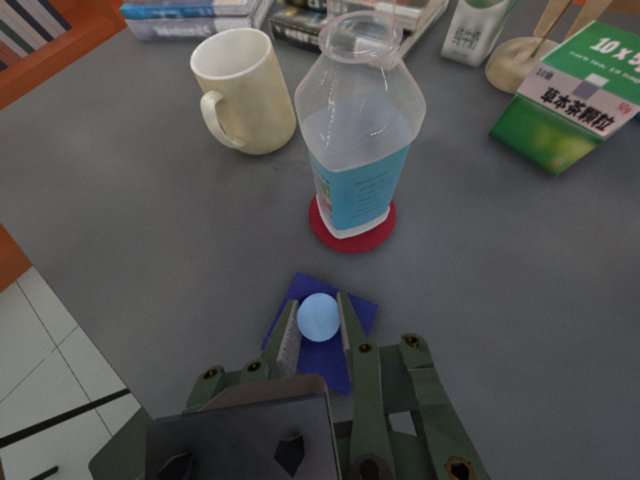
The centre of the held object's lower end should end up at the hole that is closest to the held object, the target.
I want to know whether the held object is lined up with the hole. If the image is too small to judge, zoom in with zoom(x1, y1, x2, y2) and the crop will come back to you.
zoom(270, 270, 370, 370)
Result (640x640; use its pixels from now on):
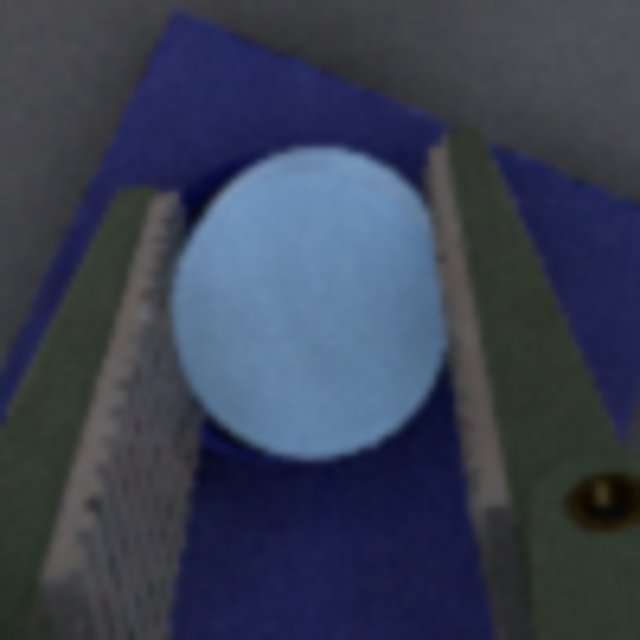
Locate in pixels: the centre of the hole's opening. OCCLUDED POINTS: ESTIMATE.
(275, 301)
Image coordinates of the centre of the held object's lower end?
(320, 278)
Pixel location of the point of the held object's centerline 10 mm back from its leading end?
(314, 296)
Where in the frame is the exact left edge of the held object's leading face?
(192, 280)
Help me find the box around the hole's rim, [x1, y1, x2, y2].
[132, 154, 421, 461]
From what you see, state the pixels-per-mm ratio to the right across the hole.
7.8
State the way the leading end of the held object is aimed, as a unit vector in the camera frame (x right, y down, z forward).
[0.07, 0.12, 0.99]
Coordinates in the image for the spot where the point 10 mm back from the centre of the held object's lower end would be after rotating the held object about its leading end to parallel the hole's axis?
(311, 273)
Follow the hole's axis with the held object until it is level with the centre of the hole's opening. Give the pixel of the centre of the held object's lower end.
(326, 281)
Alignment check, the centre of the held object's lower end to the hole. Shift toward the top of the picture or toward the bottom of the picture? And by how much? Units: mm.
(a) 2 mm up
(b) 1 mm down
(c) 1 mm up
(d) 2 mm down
d
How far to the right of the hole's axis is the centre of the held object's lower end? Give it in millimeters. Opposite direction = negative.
+6
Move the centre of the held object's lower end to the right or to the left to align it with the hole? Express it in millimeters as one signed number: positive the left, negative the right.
+6
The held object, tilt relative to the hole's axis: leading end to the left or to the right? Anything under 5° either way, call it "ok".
ok
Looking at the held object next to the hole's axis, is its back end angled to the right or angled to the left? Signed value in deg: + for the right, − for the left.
+2
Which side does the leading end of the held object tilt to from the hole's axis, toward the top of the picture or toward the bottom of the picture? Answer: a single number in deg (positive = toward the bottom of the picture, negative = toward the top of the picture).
-15
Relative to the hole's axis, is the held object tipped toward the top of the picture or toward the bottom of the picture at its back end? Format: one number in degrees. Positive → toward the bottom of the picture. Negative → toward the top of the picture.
+15
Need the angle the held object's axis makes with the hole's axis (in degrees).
15
